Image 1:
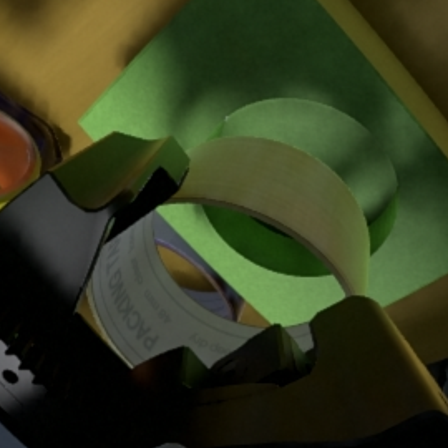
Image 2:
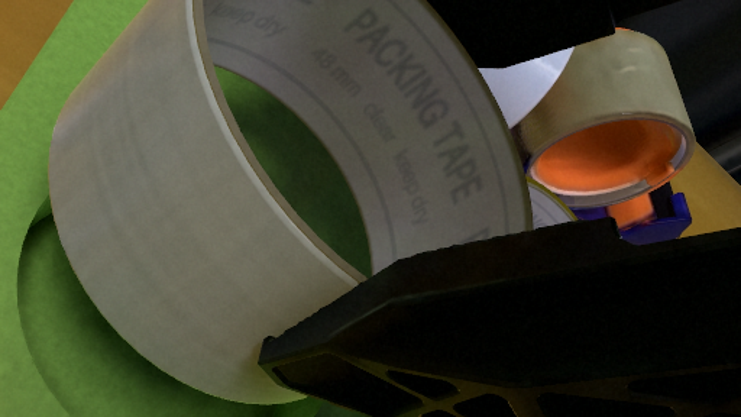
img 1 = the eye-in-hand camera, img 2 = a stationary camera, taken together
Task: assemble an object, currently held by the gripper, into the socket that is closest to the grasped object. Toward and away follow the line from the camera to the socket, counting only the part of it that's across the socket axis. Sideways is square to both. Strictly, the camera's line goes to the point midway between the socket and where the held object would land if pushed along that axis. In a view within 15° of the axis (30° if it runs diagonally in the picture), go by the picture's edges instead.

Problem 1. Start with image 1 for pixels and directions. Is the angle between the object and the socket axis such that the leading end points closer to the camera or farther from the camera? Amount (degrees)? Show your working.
Leading end at (253, 244)
30 mm back along its center line: (229, 294)
If it were straight, that would be at (225, 300)
The difference has a component of 6.5 px closer to the camera
At about 2.26 px/mm, that's 6.5 / 2.26 = 2.9 mm
Its rear end leans asin(2.9 / 30) = 6° that way, so its leading end points farther from the camera
=> 6 degrees farther
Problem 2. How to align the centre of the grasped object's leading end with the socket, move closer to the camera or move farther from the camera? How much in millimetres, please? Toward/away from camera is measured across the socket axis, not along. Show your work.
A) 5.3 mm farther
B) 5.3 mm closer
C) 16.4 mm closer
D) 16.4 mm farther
Image 1: leading end at (253, 244), socket at (294, 196)
Image 2: leading end at (241, 213), socket at (201, 294)
Let g be the gap along the axis, d the offset away from image 1's camera, and s the offset to the right in image 1
s ≈ -6.5 mm
In image 1 it looks 20.8 mm out along the axis: 0.54 g + 0.84 d + 0.03 s = 20.8
In image 2 it looks 16.7 mm out along the axis: 0.57 g - 0.69 d - 0.44 s = 16.7
Solving: g = 30.7 mm, d = 5.3 mm
=> B
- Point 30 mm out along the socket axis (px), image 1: (275, 240)
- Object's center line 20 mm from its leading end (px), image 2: (301, 169)
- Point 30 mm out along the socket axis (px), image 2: (267, 243)
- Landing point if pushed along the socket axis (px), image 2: (177, 269)
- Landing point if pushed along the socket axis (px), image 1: (274, 200)
